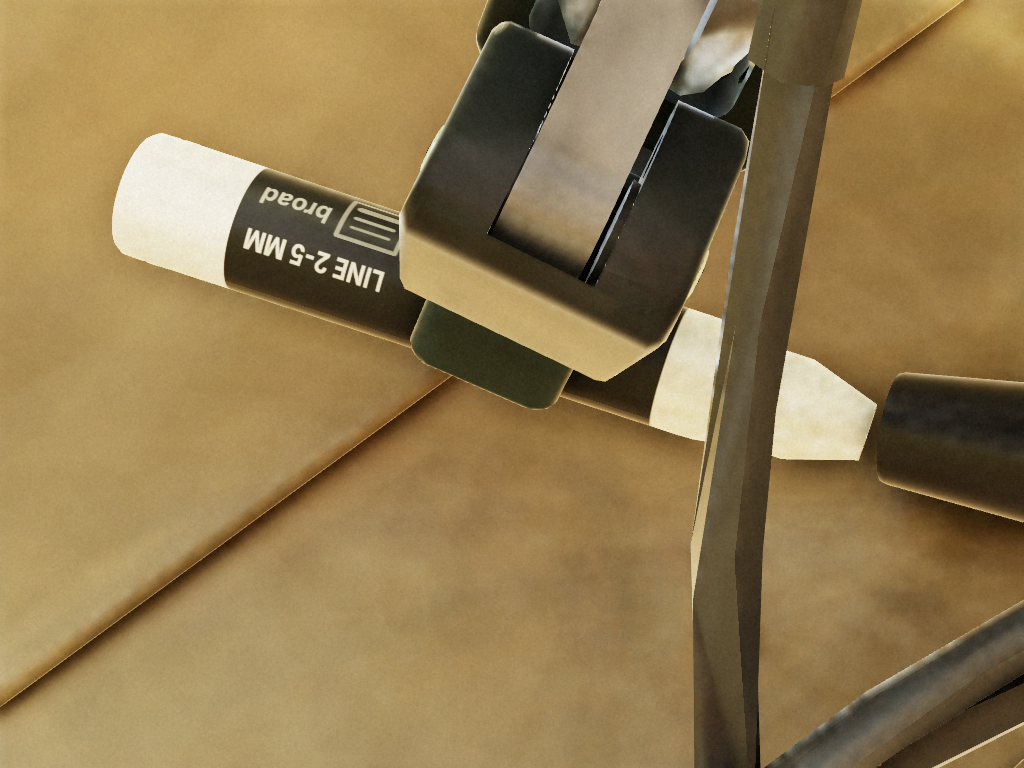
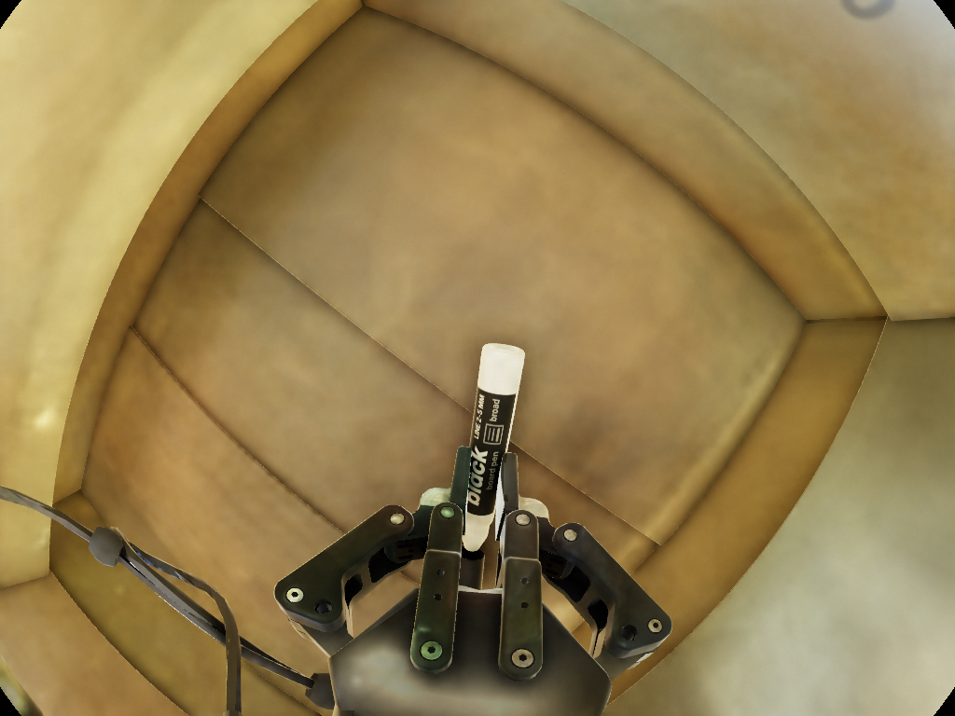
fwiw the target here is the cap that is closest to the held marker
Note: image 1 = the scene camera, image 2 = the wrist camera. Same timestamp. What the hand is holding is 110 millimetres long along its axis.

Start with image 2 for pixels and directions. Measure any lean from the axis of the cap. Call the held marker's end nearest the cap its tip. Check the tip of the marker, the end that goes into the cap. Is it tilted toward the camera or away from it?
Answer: Away from it
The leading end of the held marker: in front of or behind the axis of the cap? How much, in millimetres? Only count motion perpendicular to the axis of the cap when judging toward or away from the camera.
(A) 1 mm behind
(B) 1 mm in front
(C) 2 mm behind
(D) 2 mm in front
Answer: C
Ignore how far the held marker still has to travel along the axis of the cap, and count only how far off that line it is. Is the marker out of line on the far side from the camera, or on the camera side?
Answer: On the far side from the camera, 2 mm.
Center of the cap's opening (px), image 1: [893, 427]
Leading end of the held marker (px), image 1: [867, 432]
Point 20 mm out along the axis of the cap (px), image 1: [751, 402]
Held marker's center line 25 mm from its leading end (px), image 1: [694, 375]
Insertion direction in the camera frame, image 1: [0.92, 0.17, -0.36]
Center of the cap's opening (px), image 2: [470, 553]
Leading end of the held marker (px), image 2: [471, 546]
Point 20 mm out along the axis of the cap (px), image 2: [476, 521]
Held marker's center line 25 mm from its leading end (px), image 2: [477, 510]
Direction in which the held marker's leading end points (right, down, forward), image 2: [-0.13, 0.96, 0.25]
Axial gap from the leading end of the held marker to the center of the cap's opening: 4 mm
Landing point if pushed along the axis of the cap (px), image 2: [470, 552]
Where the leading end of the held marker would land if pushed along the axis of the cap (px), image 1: [893, 437]
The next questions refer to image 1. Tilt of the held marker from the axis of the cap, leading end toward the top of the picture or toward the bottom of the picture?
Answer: Down
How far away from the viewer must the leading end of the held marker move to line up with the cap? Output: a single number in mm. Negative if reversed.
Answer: -2
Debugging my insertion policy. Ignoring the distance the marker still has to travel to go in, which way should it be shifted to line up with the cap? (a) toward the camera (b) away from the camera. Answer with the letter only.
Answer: a
